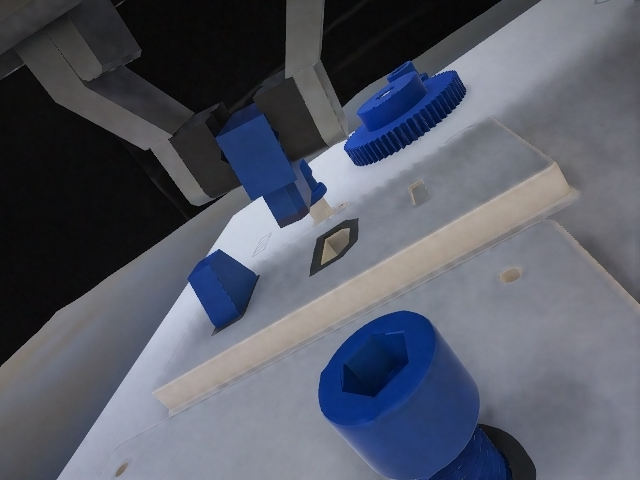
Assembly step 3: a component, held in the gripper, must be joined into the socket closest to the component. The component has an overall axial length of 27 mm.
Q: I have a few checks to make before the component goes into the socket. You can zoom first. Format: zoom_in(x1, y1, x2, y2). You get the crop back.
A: zoom_in(120, 20, 430, 330)
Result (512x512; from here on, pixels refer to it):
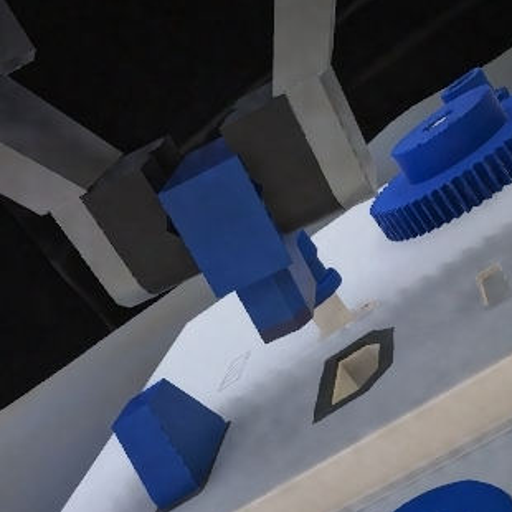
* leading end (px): (292, 309)
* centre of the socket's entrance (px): (355, 367)
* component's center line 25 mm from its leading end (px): (213, 166)
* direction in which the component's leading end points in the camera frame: [0.43, 0.78, 0.46]
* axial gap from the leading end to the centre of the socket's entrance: 16.0 mm
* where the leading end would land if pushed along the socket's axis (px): (351, 384)
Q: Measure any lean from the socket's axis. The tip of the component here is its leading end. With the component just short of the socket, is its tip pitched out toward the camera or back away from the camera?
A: Back away from the camera
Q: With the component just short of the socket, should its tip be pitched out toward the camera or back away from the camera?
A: Out toward the camera
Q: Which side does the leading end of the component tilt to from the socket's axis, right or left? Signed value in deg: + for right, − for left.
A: -8.8
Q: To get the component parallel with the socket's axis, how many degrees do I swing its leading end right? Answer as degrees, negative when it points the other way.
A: 8.8
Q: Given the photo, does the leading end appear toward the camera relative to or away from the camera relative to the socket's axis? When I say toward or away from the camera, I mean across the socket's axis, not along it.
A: toward
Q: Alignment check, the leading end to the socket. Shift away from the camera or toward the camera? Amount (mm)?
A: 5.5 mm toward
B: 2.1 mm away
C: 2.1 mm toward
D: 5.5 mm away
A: D
